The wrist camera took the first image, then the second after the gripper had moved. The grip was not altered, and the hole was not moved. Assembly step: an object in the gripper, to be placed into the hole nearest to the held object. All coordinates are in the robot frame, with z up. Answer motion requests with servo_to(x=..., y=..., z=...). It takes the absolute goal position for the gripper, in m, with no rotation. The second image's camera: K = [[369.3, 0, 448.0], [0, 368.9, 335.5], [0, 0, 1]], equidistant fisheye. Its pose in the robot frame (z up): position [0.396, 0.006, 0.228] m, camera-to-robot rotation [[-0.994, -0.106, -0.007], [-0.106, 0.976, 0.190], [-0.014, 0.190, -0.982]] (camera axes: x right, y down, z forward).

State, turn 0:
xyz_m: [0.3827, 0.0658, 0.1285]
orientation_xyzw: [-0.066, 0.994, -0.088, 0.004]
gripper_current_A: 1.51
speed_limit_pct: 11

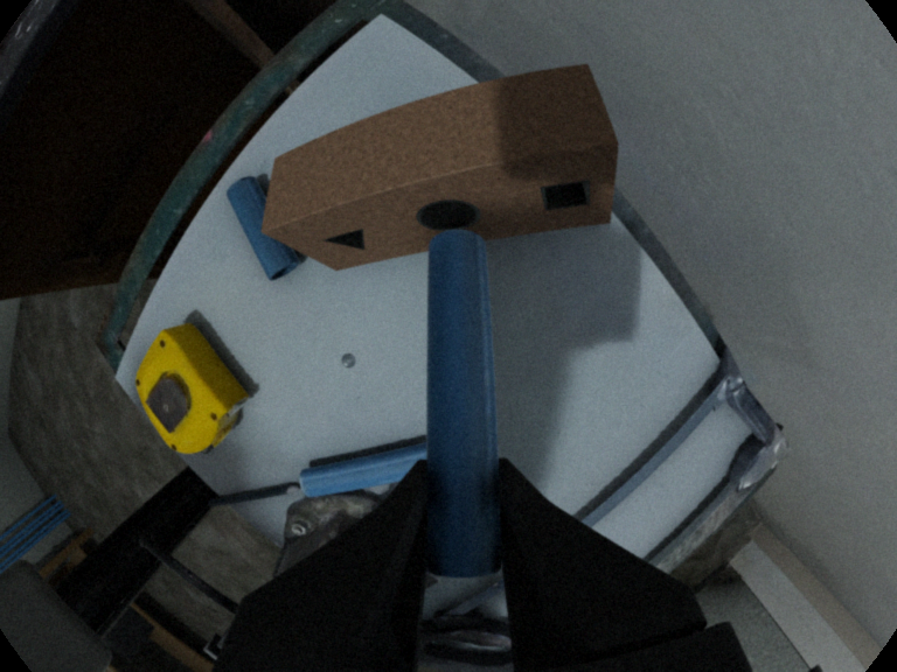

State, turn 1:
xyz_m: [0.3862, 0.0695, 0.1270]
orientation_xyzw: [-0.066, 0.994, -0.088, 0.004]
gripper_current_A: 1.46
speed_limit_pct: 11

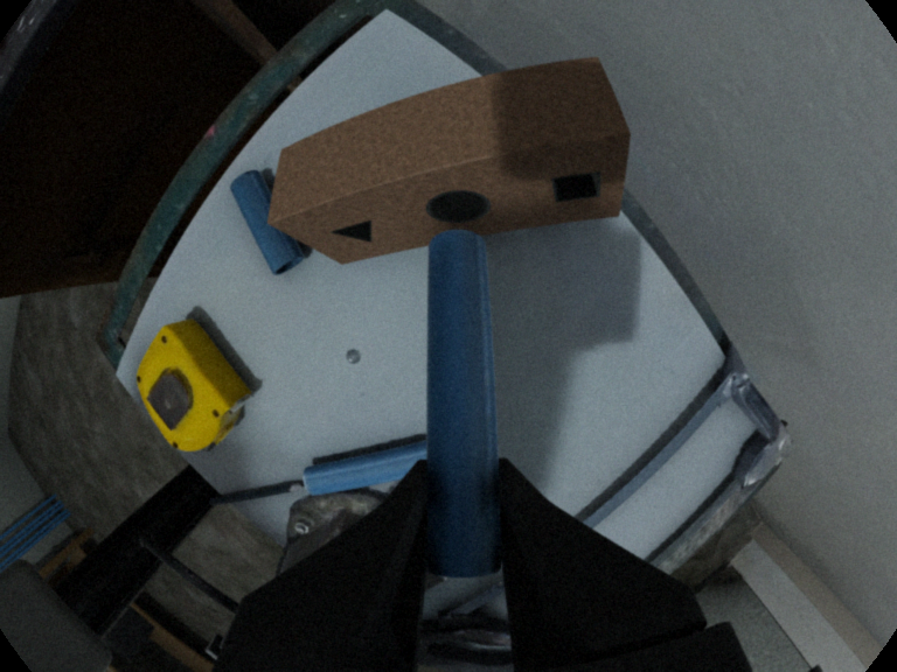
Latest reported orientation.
[-0.066, 0.994, -0.088, 0.004]
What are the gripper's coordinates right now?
[0.3862, 0.0695, 0.1270]
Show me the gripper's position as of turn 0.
[0.3827, 0.0658, 0.1285]
